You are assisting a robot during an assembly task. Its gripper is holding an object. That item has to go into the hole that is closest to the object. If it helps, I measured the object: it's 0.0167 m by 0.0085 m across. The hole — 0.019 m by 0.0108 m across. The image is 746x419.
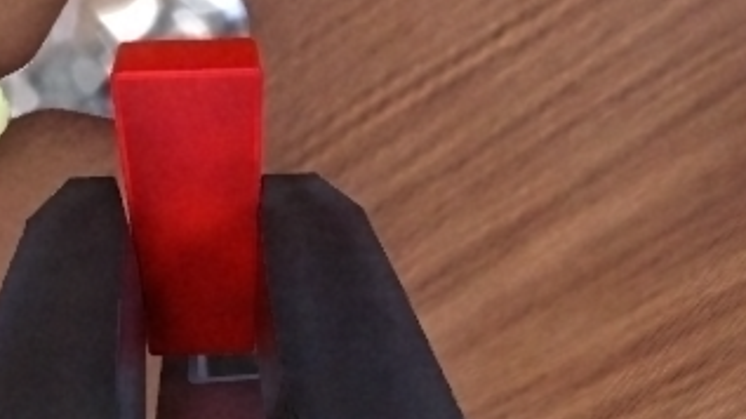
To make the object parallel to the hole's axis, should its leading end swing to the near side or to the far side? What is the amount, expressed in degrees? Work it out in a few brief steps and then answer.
If it were straight, the object would be seen about 45° from end-on
It's seen about 38° from end-on
Its back end leans 45 - 38 = 7° to the near side, so its leading end points to the far side
Answer: 7 deg to the near side
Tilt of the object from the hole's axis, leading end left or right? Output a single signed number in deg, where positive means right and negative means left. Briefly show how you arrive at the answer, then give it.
Leading end at (202, 334)
30 mm back along its center line: (194, 187)
If it were straight, that would be at (175, 173)
The difference has a component of 18.1 px right
At about 7.58 px/mm, that's 18.1 / 7.58 = 2.4 mm
Its back end leans asin(2.4 / 30) = 5° that way, so its leading end points left
Answer: -5
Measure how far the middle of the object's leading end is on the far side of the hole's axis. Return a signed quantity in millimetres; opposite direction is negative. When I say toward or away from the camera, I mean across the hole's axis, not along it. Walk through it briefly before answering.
Leading end at (202, 334), hole at (256, 347)
Gap along the axis ≈ 3.7 mm
Pushed straight in, it lands at (204, 351)
Its miss has a component of 3.3 px to the far side
Scale that way ≈ 4.64 px/mm
Offset = 3.3 / 4.64 = 0.7 mm
Answer: 0.7
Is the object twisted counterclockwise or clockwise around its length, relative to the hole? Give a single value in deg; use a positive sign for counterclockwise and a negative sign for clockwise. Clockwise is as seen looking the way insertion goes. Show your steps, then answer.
Across its leading end, its midline runs from (149, 336) to (254, 333)
Matched to the hole, that would run from (149, 335) to (254, 333)
So it's rolled about 1° counterclockwise
Answer: 1
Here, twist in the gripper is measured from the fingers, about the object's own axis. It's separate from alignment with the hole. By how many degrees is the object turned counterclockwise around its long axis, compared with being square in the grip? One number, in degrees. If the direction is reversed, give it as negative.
-1
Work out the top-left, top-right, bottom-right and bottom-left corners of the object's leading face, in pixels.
(151, 315), (252, 312), (256, 355), (147, 358)
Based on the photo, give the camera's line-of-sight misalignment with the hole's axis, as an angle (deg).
44
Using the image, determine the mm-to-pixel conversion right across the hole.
6.2
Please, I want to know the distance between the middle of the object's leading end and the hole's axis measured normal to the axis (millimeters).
8.5
